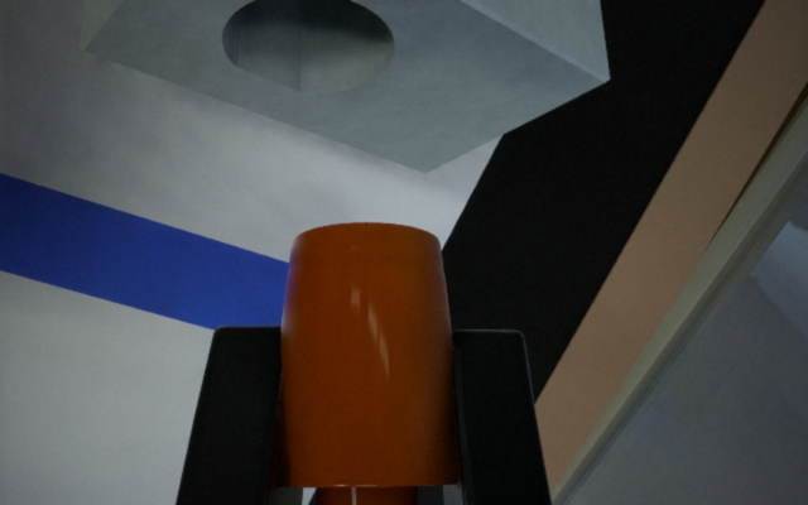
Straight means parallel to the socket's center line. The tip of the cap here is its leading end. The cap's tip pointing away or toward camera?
toward
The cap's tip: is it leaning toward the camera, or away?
toward
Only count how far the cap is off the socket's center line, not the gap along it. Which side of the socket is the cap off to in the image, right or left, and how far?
Right, 6.0 mm
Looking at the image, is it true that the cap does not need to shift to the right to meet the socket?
Yes
